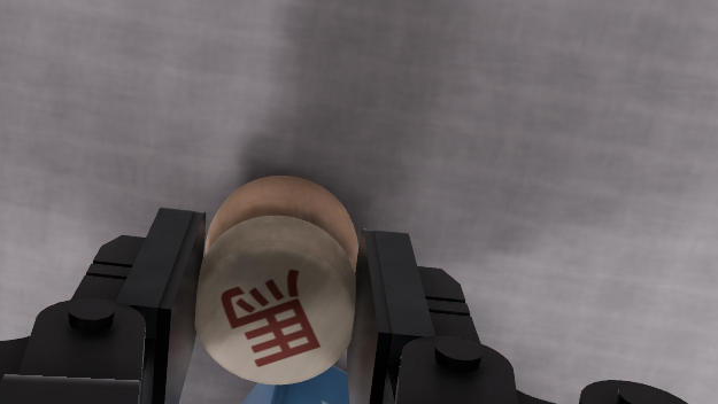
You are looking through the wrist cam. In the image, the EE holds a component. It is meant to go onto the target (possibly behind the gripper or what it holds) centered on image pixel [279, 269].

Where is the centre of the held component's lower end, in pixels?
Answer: (277, 282)
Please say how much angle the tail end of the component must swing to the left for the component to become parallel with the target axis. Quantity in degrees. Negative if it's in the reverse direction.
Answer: 0.3
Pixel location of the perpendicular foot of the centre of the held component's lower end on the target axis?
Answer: (278, 285)
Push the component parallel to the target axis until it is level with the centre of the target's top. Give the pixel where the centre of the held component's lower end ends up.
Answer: (279, 266)
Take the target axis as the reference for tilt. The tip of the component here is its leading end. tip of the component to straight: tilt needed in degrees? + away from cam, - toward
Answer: -1.8°
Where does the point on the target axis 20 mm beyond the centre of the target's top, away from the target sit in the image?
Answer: (272, 341)
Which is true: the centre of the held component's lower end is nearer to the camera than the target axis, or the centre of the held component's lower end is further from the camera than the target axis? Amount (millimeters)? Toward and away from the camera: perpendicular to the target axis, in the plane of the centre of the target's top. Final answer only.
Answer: Nearer, 0.5 mm
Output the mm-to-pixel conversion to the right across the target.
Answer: 6.2
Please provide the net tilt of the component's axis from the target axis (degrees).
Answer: 1.9 degrees
